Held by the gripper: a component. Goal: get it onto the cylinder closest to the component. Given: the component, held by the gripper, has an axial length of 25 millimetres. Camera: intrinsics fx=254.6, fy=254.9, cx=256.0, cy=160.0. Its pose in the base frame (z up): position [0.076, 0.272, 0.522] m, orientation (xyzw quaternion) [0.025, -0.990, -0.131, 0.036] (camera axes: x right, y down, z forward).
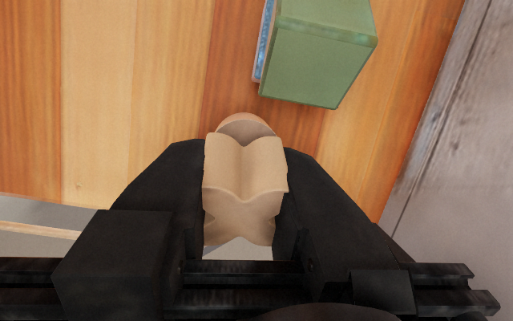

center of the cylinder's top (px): (244, 158)
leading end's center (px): (242, 163)
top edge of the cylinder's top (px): (244, 118)
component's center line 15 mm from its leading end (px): (242, 194)
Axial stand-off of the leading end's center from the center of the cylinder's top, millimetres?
Can't tell exactly from nearly end-on: roughly 2 to 13 mm. A side view would help.
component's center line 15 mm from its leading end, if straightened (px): (242, 177)
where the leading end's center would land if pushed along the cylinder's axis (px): (241, 159)
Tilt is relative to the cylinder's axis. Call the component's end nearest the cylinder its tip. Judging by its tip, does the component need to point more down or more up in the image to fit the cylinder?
down
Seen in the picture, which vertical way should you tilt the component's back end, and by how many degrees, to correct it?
Up, 22°
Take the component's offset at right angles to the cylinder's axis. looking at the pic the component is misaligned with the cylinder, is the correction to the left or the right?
to the right
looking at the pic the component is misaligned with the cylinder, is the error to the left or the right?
to the left
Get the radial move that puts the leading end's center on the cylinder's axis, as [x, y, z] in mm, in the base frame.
[-1.1, -0.6, 0.0]
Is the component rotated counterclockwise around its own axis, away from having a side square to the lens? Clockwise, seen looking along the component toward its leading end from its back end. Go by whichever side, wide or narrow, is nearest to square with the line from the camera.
no
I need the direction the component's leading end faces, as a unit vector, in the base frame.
[0.01, -0.38, -0.92]
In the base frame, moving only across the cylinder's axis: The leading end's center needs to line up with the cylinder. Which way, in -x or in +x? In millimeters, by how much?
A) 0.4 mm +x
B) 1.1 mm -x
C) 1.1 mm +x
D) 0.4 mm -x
B
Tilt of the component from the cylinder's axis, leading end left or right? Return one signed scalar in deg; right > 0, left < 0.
+1
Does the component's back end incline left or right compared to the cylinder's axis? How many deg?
1 degree left
